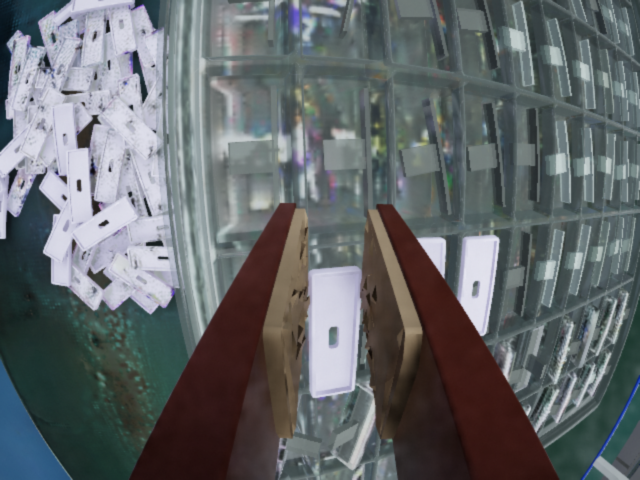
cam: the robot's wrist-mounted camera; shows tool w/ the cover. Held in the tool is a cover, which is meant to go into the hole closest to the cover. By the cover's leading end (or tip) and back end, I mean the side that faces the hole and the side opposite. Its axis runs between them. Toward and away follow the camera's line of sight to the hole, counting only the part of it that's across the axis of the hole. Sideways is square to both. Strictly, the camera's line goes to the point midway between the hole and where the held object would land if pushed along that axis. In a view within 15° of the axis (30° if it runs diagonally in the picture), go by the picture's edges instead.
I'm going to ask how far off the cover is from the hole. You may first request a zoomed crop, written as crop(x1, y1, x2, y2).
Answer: crop(190, 160, 470, 440)
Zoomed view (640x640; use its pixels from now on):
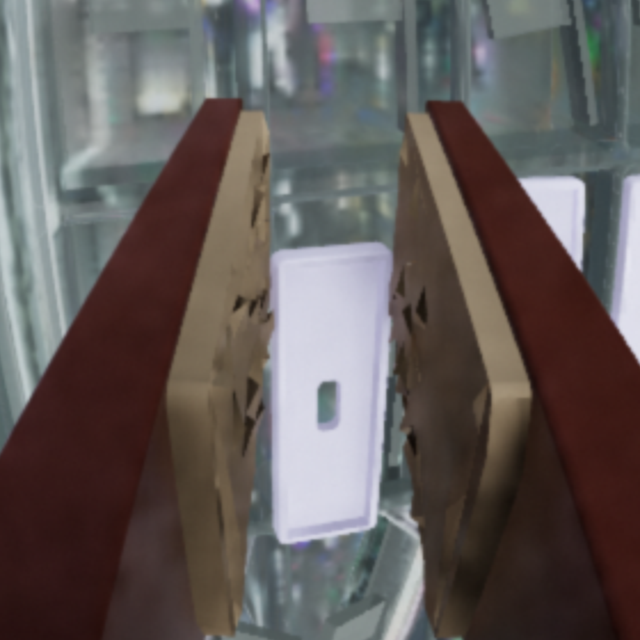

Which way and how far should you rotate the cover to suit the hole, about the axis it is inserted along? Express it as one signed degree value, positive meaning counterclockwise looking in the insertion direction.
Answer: +1.8°

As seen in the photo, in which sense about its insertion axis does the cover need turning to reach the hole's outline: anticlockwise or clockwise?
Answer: anticlockwise

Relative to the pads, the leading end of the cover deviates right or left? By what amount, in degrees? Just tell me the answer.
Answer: left, 15.6°

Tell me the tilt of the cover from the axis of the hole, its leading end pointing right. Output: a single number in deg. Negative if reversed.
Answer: 1.4

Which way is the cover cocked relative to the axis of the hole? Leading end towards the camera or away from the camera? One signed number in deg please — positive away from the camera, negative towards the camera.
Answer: -1.2

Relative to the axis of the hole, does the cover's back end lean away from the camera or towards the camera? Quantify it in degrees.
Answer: away, 1.2°

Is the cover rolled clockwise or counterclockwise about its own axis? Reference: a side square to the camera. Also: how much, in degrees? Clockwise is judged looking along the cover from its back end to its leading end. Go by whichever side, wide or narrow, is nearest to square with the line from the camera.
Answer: clockwise, 25.0°
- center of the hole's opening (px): (369, 365)
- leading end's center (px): (324, 398)
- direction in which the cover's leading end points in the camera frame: [-0.25, -0.26, 0.93]

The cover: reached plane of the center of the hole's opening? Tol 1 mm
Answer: no
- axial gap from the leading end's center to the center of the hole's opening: 4.8 mm
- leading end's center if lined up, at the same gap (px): (383, 383)
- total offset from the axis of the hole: 6.9 mm
